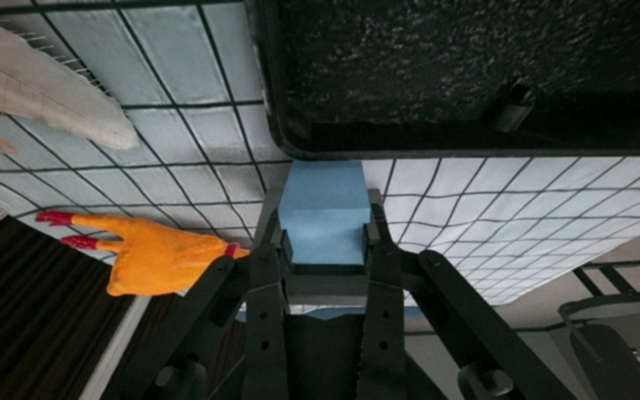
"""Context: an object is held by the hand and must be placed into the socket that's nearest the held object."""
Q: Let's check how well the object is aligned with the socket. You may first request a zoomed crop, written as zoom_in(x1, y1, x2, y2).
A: zoom_in(230, 130, 390, 290)
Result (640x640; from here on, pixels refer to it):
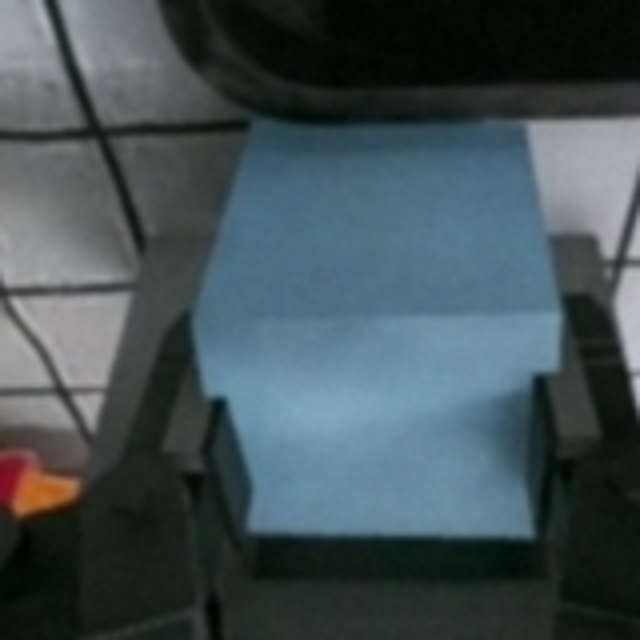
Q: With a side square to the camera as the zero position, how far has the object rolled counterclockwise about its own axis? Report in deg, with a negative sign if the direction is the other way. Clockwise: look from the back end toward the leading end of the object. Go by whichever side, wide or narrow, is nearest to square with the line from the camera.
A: -3.6
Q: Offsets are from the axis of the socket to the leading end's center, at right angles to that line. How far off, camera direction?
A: 3 mm too far from the camera.
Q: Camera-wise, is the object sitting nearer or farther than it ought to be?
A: farther
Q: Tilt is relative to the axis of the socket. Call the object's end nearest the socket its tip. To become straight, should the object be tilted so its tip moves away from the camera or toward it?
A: It should be tilted so its tip moves away from the camera.
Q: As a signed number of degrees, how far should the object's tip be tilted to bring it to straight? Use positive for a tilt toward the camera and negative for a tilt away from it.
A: -8.0°
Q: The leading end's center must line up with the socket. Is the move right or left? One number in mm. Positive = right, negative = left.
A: 0
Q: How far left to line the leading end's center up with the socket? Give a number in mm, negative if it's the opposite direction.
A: 0
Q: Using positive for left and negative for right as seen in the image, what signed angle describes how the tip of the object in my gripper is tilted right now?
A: -2.2°
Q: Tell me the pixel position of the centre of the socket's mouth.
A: (393, 442)
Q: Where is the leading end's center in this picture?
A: (390, 413)
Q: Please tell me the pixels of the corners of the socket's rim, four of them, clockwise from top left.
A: (269, 331), (517, 332), (549, 584), (238, 579)
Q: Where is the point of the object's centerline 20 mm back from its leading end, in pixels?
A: (387, 335)
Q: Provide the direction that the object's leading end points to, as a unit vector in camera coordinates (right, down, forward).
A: [0.06, 0.76, 0.65]
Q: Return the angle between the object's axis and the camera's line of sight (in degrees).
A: 40.3
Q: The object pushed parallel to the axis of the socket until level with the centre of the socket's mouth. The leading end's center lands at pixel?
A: (390, 430)
